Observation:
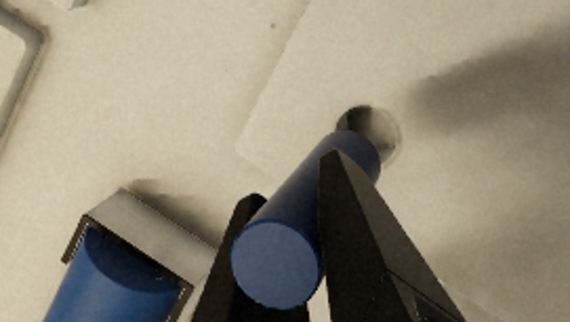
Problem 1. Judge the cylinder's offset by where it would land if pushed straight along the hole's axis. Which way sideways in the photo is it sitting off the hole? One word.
right
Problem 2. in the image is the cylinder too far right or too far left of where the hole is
too far right
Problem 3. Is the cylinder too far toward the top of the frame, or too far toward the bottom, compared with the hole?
Too far toward the top
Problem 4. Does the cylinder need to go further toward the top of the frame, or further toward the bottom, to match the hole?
Further toward the bottom
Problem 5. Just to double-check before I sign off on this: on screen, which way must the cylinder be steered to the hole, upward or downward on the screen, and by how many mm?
Downward, 2.7 mm
